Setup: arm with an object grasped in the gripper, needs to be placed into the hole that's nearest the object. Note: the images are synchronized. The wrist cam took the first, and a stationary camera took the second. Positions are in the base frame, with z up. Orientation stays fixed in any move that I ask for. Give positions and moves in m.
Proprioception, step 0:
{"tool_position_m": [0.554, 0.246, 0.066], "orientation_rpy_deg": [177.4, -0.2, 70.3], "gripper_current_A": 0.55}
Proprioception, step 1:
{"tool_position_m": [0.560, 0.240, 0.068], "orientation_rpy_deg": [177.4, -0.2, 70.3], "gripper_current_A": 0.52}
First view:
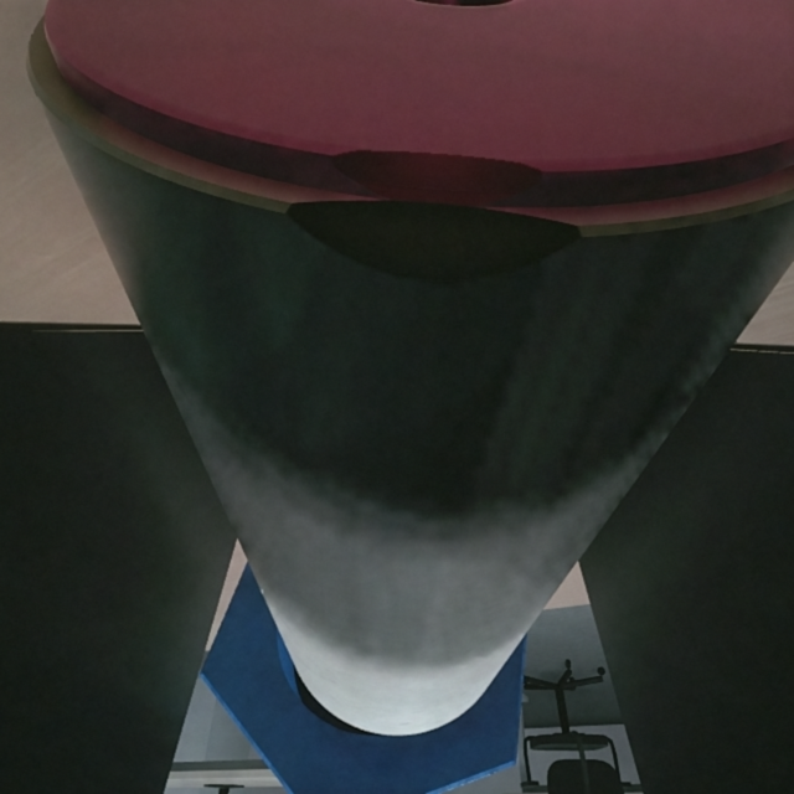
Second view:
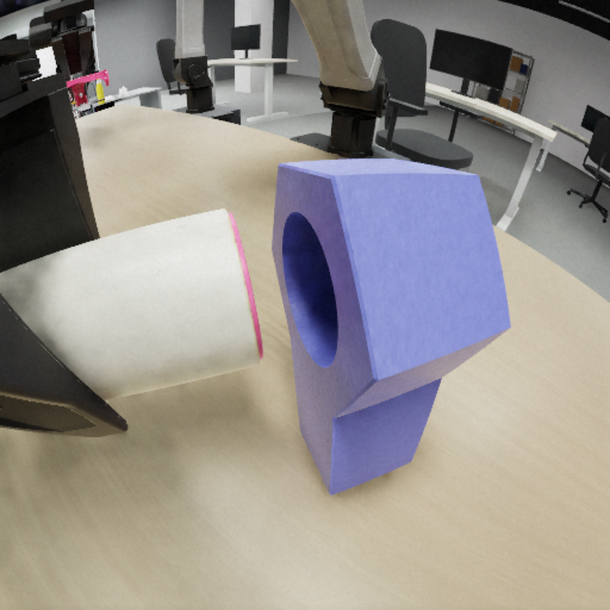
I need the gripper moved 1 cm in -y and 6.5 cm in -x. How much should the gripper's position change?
[-0.065, -0.010, 0.000]
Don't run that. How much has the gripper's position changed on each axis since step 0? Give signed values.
[0.006, -0.006, 0.002]
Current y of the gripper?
0.240
